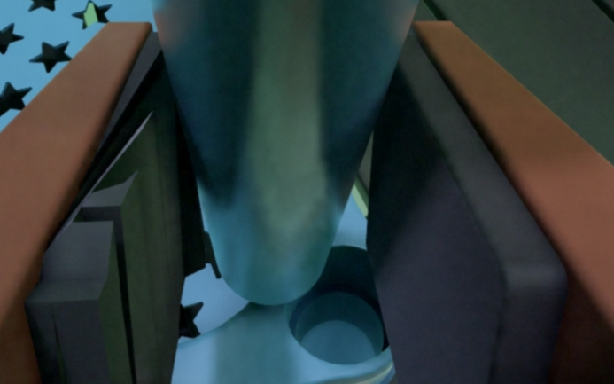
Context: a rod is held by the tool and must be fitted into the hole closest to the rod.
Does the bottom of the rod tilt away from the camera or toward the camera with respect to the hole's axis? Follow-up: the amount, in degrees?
Away, 5.9°

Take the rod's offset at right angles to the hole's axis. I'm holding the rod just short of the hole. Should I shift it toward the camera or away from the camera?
I should shift it toward the camera.

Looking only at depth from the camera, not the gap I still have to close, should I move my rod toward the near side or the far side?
Toward the near side.
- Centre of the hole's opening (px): (343, 301)
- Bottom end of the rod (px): (271, 251)
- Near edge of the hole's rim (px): (345, 364)
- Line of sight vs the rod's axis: 17.6°
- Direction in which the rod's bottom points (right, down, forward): [-0.07, 0.51, 0.86]
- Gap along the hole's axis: 6.2 mm
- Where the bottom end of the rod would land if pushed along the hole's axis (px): (273, 266)
